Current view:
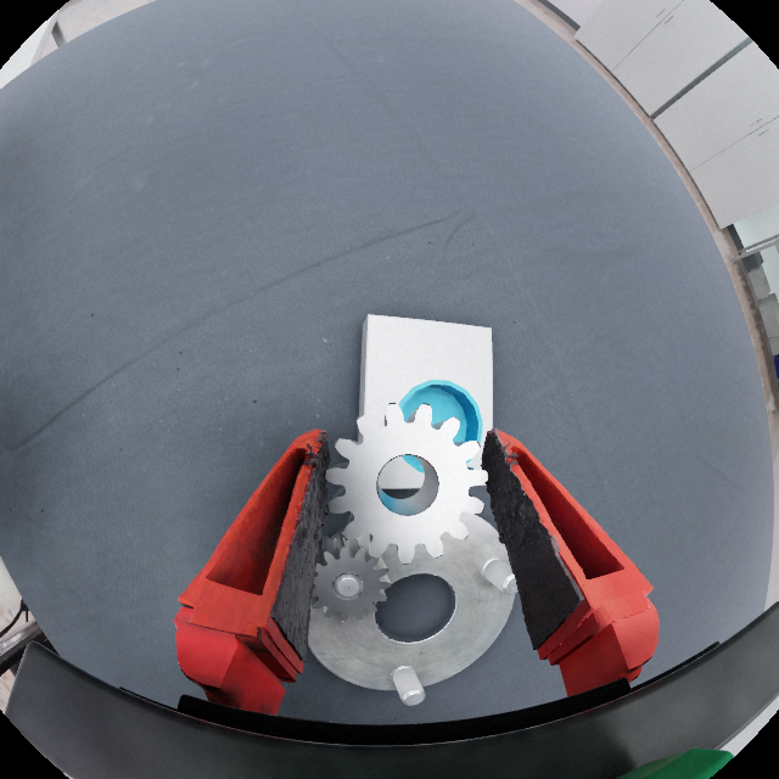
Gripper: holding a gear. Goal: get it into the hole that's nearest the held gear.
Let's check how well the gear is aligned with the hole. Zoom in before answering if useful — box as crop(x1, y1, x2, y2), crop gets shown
crop(140, 220, 520, 600)
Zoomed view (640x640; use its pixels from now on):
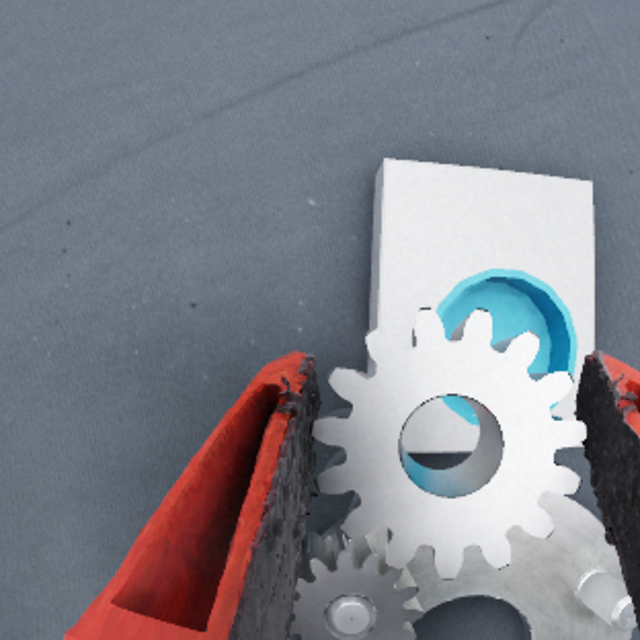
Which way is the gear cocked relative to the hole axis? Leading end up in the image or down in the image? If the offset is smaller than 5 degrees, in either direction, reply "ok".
ok
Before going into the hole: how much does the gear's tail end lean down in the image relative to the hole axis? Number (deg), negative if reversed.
-1
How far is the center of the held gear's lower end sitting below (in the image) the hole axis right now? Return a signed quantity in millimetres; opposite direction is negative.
+21.9
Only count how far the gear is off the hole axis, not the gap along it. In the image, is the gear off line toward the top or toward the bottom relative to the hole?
Toward the bottom
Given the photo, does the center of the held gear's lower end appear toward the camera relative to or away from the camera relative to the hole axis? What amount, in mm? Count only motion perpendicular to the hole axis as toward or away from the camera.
Toward, 32.8 mm
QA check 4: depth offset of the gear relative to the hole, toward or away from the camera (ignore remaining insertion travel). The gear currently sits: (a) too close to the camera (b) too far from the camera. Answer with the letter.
a
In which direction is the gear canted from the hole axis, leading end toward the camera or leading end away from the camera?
Away
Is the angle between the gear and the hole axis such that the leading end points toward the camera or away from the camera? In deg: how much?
Away, 11 degrees
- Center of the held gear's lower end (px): (439,430)
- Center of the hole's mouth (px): (505,349)
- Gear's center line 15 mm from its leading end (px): (446,439)
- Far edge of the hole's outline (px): (569,362)
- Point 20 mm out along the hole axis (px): (531,349)
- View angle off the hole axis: 21 degrees
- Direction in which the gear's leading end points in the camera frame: [-0.04, 0.15, 0.99]
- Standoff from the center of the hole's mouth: 61.3 mm
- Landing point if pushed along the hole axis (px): (387,400)
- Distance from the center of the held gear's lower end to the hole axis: 39.4 mm
